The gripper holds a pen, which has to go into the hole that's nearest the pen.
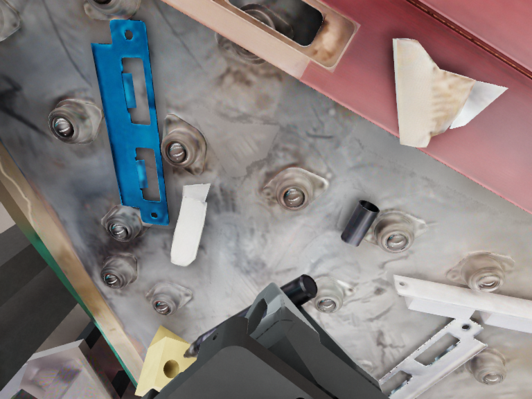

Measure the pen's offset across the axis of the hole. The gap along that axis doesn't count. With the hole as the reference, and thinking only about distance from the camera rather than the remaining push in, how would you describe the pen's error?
Further from the camera than the target

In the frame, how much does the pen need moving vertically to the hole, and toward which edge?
4 mm, toward the bottom edge

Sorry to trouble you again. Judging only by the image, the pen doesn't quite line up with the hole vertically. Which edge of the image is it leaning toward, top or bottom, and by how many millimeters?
Top, 4 mm

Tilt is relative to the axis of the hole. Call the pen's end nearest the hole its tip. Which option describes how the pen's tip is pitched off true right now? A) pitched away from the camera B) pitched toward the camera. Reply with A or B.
B
